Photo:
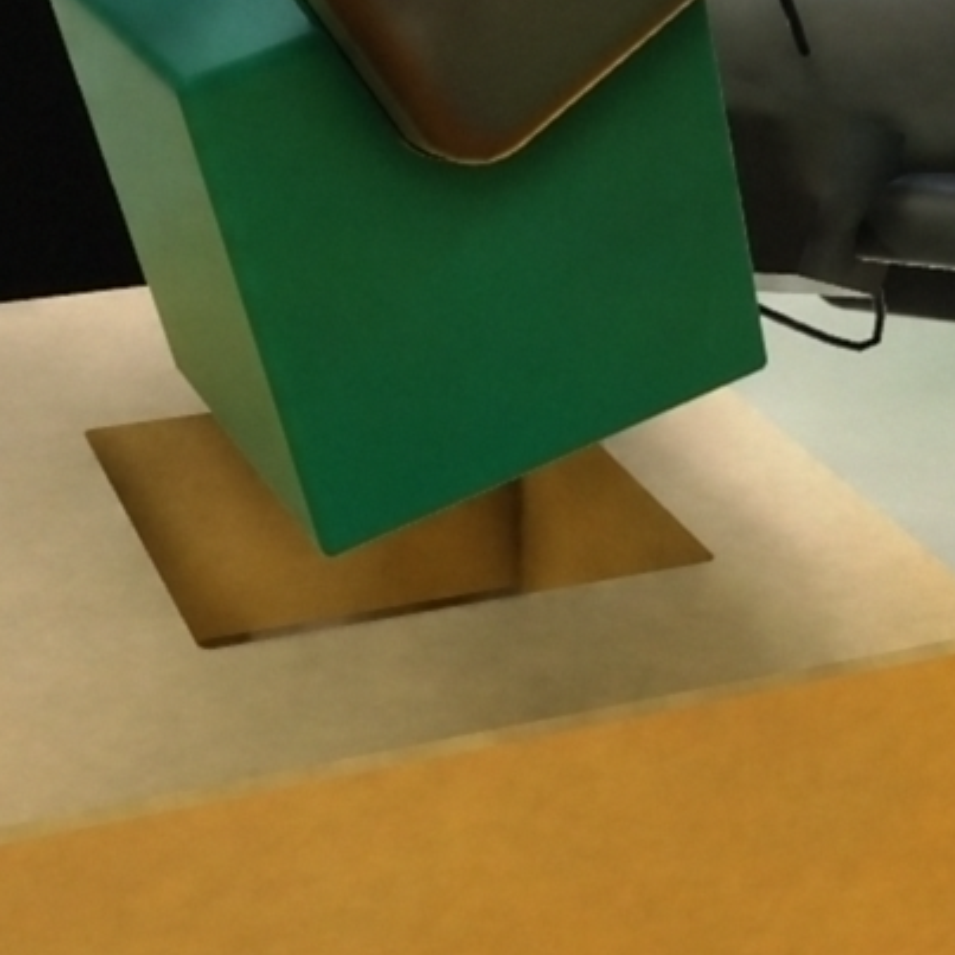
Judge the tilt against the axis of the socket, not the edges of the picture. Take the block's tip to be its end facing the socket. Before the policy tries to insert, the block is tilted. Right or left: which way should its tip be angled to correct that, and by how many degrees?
Left, 13 degrees

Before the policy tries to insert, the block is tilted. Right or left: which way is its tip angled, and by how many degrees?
Right, 13 degrees

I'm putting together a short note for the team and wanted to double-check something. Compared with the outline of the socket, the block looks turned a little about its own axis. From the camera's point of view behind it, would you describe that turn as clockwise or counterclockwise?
Counterclockwise

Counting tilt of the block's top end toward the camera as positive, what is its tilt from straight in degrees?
7°

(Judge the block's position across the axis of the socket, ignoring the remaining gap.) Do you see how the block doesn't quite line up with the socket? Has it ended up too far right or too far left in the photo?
It's ended up too far right.

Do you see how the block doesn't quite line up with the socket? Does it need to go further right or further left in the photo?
It needs to go further left.

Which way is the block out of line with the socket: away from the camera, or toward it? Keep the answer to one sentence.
It is out of line away from the camera.

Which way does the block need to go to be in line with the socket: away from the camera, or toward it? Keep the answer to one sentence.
It needs to go toward the camera.
